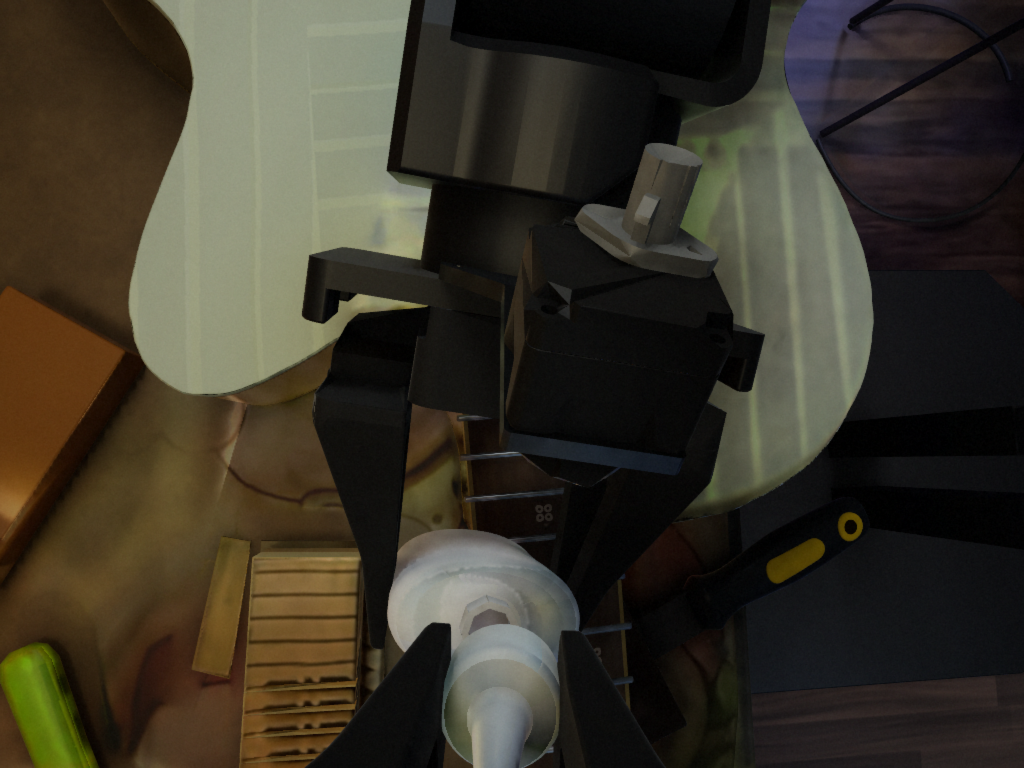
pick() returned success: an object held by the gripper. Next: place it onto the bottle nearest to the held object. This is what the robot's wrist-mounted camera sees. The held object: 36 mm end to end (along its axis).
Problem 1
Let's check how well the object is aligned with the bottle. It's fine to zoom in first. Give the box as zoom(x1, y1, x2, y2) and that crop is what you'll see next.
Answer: zoom(370, 428, 710, 768)
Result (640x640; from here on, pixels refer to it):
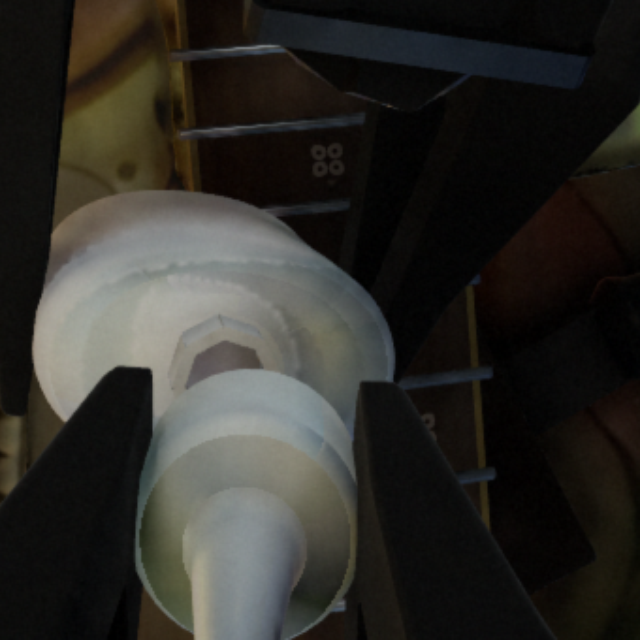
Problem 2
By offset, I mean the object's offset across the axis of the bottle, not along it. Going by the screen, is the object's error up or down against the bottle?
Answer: The error is up on the screen.
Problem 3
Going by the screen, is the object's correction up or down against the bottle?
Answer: The correction is down on the screen.
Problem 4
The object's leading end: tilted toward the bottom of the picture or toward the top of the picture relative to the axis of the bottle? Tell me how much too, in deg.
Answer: up, 4.9°
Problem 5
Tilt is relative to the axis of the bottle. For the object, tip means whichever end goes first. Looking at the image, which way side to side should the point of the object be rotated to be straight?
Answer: Left
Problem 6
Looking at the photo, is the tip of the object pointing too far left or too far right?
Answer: It's pointing too far right.
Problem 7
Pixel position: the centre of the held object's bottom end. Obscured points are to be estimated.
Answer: (250, 477)
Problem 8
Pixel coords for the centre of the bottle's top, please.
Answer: (227, 382)
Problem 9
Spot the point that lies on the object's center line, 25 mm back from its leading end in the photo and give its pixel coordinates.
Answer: (237, 636)
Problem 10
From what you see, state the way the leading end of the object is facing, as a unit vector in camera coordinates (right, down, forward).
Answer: [0.02, 0.01, 1.00]
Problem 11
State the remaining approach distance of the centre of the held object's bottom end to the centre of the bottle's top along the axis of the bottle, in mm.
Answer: Unclear from nearly end-on: about 44 to 62 mm. A side view would settle it.
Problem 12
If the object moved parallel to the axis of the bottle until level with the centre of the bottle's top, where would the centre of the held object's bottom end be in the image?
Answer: (195, 344)
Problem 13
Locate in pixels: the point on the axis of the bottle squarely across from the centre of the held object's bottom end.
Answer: (298, 534)
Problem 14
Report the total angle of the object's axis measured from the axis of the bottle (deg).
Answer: 9.9°
